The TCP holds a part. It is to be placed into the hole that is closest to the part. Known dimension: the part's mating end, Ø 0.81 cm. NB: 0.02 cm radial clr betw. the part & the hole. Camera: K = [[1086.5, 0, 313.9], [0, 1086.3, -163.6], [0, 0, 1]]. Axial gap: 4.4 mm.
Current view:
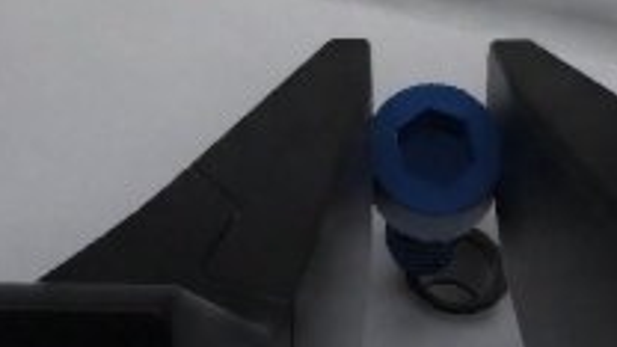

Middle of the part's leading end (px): [421, 238]
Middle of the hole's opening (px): [454, 267]
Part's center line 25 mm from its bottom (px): [433, 158]
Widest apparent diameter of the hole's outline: 79 px
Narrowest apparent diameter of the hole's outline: 66 px
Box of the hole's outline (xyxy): [416, 234, 492, 302]
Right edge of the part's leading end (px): [457, 245]
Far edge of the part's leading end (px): [426, 202]
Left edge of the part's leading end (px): [385, 231]
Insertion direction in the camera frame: [-0.02, 0.82, 0.57]
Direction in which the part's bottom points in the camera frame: [0.03, 0.60, 0.80]
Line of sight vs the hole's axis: 34.5°
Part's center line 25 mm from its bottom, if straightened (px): [439, 84]
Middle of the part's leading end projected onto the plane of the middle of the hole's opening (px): [418, 262]
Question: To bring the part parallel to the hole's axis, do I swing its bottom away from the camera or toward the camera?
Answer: Toward
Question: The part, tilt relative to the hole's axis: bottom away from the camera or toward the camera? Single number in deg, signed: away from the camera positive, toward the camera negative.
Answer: +18.8
